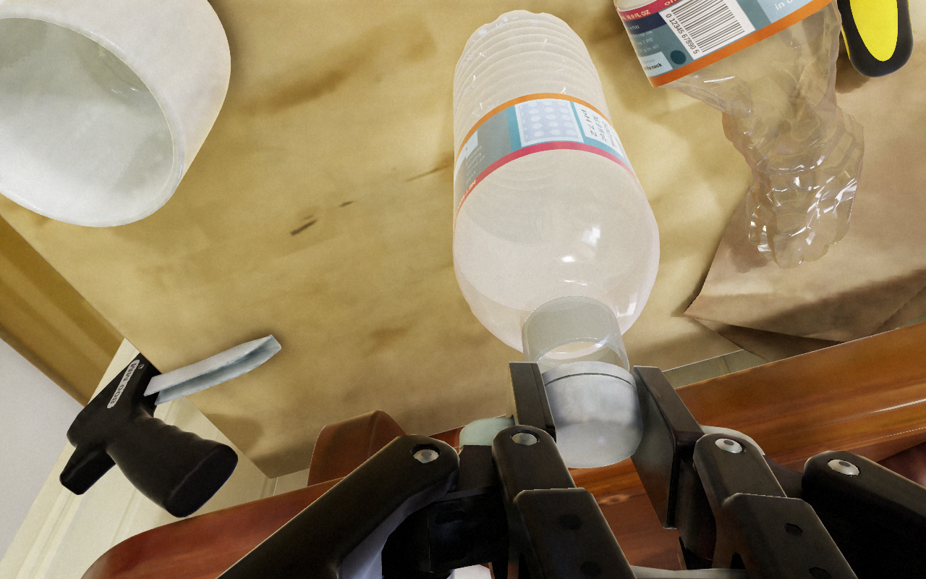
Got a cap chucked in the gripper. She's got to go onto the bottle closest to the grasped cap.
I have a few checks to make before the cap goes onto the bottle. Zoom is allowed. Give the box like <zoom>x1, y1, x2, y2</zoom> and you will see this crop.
<zoom>450, 300, 670, 520</zoom>
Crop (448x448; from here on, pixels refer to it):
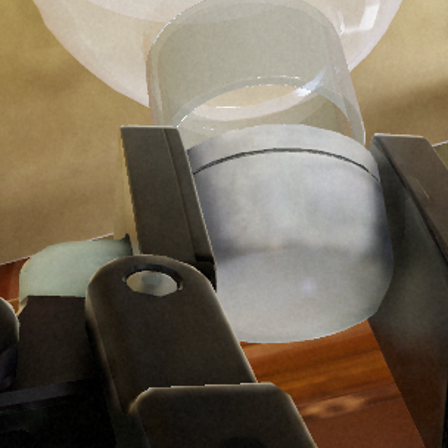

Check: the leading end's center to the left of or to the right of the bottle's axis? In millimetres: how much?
0 mm

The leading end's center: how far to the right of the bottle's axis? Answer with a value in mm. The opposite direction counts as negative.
0

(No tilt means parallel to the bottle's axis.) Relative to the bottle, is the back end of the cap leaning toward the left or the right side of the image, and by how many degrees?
Toward the left side, 3 degrees

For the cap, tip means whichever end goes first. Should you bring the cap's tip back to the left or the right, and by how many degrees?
The left, 3°

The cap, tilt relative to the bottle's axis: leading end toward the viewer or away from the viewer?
toward

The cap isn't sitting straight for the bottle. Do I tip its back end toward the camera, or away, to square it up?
Toward

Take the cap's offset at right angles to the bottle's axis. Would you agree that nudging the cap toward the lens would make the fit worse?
No
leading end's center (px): (267, 183)
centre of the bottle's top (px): (260, 152)
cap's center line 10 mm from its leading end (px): (277, 256)
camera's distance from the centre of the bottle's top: 17.3 cm
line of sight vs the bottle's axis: 48°
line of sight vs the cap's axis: 58°
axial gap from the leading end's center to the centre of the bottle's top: 4 mm
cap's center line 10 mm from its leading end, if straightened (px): (280, 248)
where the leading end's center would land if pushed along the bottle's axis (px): (263, 157)
